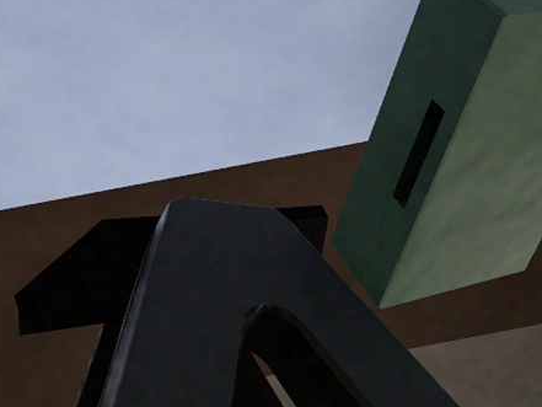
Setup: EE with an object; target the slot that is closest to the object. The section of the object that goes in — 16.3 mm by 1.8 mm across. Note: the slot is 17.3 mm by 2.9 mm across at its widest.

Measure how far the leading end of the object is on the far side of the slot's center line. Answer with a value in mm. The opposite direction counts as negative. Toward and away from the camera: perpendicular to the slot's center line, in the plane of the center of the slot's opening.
-4.1
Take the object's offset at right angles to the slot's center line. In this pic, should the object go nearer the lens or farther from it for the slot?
Farther
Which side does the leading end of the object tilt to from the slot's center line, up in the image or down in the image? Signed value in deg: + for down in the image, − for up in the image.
1.0
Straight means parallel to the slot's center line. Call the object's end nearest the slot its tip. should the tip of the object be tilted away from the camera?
yes
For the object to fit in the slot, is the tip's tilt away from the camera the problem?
No
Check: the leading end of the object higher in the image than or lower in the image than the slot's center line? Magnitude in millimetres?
Lower, 8.4 mm
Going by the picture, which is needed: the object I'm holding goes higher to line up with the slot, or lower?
higher
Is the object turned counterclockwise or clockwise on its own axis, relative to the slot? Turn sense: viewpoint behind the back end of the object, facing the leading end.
Clockwise
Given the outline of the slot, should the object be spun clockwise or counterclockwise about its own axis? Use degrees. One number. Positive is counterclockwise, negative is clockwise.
7.8
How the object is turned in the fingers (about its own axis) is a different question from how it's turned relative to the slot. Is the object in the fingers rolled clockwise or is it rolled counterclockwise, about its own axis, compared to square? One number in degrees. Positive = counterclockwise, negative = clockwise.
0.5
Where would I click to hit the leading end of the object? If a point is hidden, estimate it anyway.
(324, 240)
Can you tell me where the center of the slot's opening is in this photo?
(417, 155)
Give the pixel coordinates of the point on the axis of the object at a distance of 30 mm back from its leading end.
(86, 287)
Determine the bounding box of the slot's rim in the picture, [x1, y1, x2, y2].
[392, 98, 445, 209]
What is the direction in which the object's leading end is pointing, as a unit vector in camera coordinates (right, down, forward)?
[0.89, -0.08, 0.44]
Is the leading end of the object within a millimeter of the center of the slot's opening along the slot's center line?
No
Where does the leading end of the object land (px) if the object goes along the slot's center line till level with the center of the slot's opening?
(451, 213)
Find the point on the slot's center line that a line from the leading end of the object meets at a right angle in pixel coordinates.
(293, 177)
